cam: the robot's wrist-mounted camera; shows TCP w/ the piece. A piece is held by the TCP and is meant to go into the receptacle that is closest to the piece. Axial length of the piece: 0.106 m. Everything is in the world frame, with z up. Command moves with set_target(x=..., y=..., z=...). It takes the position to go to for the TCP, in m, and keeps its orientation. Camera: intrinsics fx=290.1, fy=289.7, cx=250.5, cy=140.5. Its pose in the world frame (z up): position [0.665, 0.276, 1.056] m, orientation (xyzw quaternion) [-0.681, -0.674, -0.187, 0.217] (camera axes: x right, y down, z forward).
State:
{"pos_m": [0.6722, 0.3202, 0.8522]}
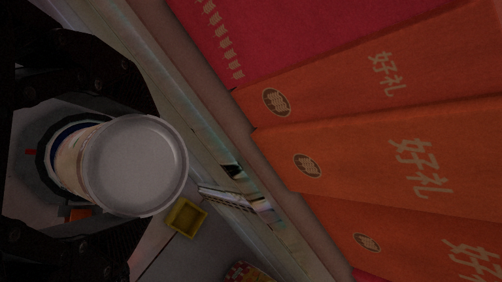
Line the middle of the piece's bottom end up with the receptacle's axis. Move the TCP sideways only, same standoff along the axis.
set_target(x=0.6677, y=0.3164, z=0.8522)
